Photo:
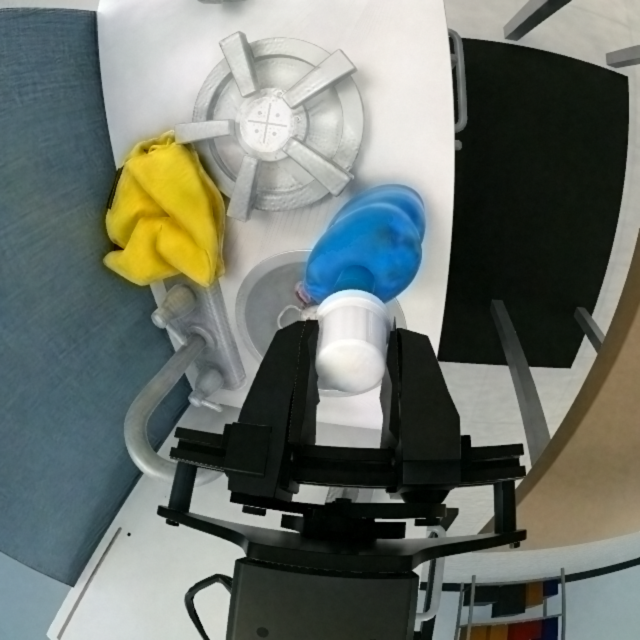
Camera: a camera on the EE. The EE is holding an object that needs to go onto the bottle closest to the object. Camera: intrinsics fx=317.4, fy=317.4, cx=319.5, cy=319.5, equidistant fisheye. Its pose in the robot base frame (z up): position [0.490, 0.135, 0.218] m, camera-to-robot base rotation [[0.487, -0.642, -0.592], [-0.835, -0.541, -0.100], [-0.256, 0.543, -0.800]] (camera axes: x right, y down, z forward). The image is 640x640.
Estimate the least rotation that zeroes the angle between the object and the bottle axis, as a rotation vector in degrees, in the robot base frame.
[-7, -5, 0]
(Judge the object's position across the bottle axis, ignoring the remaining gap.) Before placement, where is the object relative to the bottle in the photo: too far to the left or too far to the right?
It's too far to the right.
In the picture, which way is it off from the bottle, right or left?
right
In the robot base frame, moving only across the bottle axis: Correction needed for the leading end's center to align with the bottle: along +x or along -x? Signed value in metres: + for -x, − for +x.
0.0024
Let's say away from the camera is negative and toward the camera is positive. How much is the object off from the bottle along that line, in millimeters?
+1.5 mm
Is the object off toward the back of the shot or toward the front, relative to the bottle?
Toward the front
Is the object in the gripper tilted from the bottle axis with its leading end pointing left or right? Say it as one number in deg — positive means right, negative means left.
-8
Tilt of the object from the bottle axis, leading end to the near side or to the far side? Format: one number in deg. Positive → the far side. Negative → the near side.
2
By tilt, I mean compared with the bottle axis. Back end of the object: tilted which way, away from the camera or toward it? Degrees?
Toward the camera, 2°
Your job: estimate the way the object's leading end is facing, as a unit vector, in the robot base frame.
[-0.08, 0.13, -0.99]
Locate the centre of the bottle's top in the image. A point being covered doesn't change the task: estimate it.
(352, 295)
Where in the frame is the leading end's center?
(352, 322)
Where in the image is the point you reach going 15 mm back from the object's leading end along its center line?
(351, 350)
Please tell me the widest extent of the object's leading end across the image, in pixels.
75 px
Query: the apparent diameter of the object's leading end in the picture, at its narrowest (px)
63 px
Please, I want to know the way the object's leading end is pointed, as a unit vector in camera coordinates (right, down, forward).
[0.11, -0.55, 0.83]
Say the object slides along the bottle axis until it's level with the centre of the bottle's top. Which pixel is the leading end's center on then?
(361, 295)
